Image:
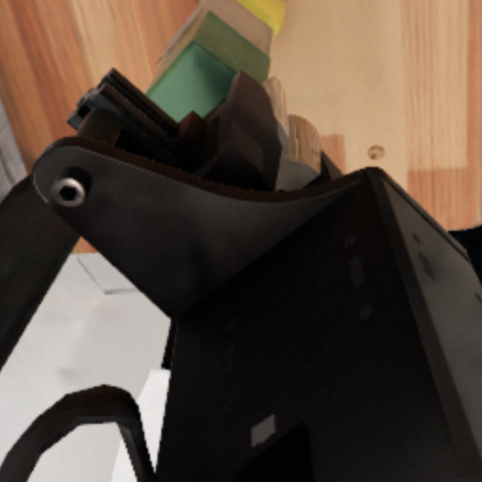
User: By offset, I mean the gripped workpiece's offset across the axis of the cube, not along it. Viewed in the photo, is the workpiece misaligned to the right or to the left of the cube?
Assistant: Right
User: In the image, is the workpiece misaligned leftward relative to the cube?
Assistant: No
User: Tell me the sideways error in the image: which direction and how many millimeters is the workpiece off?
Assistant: Right, 20.0 mm
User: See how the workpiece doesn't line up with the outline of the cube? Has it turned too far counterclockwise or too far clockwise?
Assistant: clockwise
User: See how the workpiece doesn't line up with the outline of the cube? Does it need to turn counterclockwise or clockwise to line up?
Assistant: counterclockwise
